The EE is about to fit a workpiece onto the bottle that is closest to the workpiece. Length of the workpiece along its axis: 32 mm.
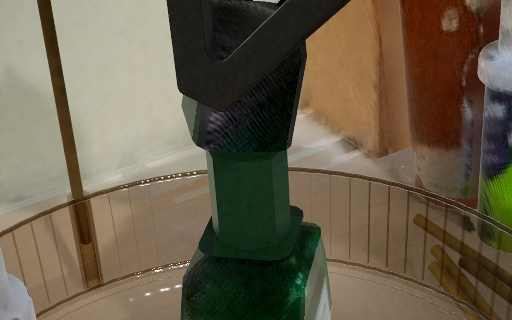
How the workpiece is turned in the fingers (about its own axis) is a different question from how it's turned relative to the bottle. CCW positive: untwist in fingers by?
-31°

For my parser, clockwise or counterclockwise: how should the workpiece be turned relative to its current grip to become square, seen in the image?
clockwise

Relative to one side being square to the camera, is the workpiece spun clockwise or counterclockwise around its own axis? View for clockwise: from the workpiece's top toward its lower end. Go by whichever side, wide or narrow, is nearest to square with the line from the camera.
Counterclockwise

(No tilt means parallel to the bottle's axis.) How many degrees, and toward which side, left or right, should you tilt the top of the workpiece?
12 degrees, left

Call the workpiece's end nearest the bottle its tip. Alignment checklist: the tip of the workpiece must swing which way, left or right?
right

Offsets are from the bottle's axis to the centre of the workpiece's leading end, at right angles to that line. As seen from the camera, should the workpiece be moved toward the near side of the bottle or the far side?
near

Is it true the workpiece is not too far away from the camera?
No

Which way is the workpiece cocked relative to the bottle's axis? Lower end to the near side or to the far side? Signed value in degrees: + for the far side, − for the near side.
4

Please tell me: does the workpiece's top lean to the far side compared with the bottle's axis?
No

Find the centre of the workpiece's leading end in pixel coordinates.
[235, 122]

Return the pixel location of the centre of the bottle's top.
[245, 144]

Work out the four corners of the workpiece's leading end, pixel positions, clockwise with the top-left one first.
[177, 95], [270, 97], [296, 151], [195, 151]

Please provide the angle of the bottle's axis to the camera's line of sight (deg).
61°

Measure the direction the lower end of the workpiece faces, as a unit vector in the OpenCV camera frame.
[-0.15, 0.83, 0.54]

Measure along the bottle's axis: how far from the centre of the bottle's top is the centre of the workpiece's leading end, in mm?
7 mm

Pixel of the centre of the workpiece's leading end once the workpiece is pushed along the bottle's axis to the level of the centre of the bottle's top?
[236, 142]

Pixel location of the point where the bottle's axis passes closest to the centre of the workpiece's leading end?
[244, 124]
